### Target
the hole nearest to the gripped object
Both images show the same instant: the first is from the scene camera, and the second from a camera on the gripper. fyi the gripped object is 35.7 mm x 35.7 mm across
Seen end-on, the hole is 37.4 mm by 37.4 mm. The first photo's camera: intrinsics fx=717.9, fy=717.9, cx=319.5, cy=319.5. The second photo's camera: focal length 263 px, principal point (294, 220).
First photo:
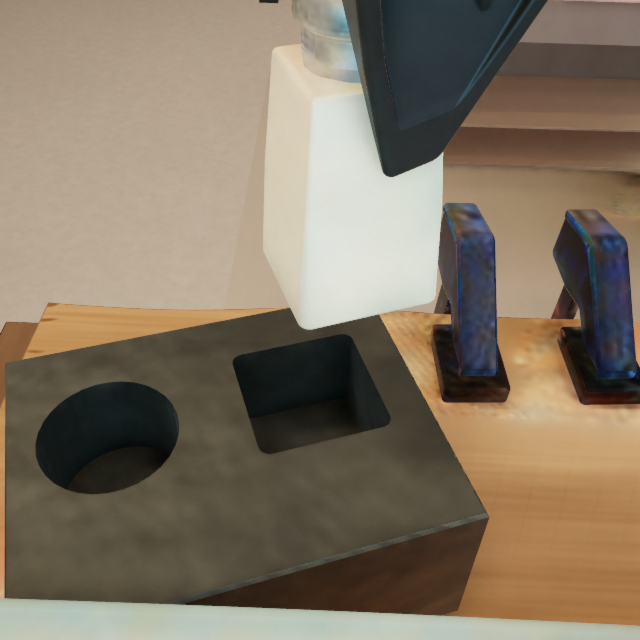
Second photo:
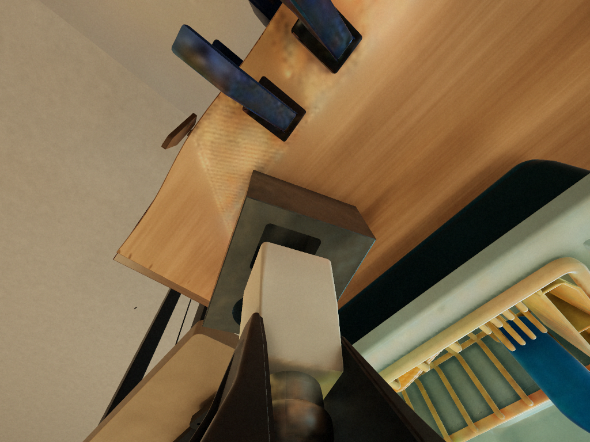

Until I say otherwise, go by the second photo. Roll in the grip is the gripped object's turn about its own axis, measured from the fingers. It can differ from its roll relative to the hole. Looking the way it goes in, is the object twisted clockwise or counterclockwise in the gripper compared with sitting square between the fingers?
It's twisted counterclockwise in the gripper.

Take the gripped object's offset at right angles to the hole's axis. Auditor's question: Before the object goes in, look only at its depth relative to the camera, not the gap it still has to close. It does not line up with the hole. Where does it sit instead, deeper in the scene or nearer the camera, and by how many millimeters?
Nearer the camera, 12 mm

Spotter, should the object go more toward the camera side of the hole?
No

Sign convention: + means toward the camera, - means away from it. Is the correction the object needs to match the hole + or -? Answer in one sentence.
The correction is -.

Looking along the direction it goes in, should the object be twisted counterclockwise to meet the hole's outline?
No.

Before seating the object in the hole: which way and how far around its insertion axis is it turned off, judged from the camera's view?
counterclockwise 2°

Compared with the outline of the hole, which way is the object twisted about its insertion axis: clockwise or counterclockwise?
It's twisted counterclockwise.
